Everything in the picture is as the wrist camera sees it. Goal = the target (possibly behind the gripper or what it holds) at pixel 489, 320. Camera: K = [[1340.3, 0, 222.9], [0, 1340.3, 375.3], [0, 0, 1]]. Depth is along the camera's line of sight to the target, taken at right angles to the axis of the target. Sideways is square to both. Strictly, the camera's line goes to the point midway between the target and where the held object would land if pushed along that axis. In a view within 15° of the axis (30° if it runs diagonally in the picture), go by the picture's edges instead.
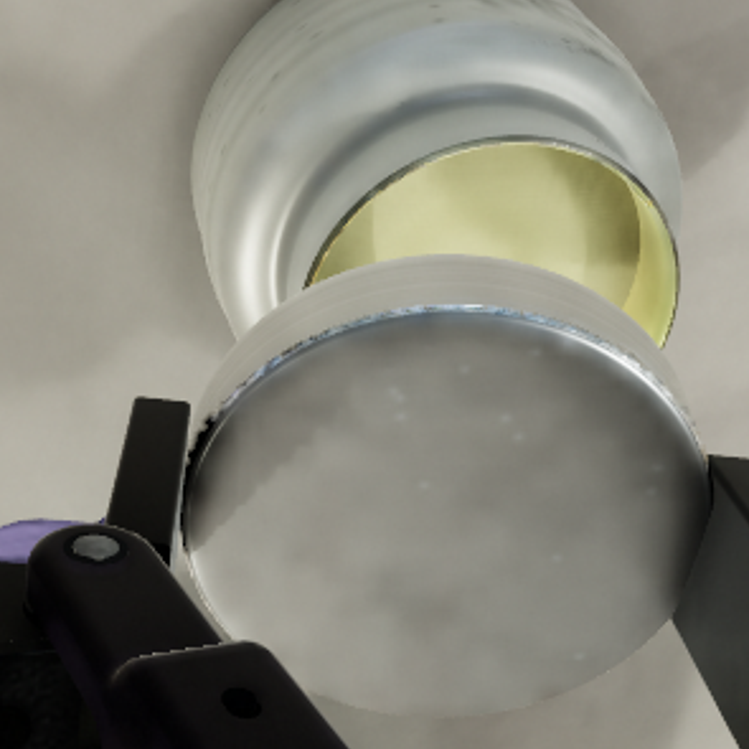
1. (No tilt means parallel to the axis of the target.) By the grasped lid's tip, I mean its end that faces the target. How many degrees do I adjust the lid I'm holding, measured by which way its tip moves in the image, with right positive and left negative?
-9.1°

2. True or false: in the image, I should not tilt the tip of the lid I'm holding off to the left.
False
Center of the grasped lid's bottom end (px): (435, 473)
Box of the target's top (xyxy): [298, 136, 679, 476]
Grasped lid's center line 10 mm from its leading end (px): (440, 522)
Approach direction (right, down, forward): [-0.10, -0.54, 0.84]
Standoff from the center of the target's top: 35.4 mm
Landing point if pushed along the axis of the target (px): (380, 332)
